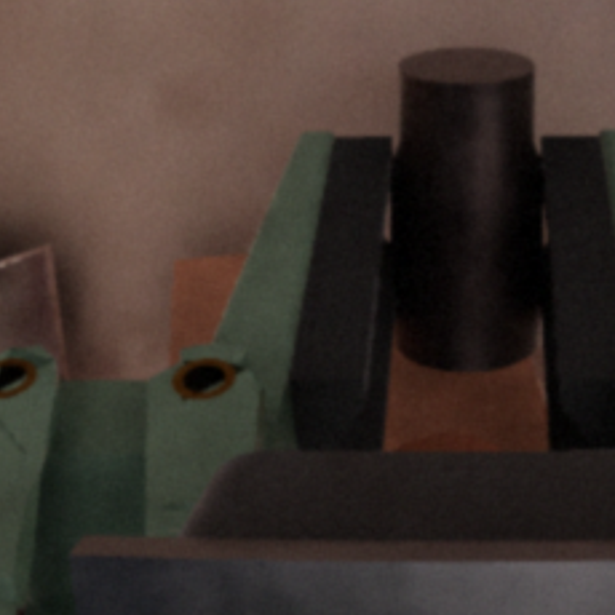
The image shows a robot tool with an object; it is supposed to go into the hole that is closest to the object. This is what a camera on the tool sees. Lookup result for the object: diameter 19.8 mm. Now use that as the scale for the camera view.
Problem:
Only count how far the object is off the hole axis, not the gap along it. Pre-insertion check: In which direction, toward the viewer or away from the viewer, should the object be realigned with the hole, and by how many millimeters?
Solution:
Toward the viewer, 1.8 mm
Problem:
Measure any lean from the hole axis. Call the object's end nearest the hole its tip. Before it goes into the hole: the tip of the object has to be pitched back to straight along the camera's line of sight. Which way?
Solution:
Away from the lens
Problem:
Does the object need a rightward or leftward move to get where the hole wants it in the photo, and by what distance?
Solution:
Leftward, 2.1 mm
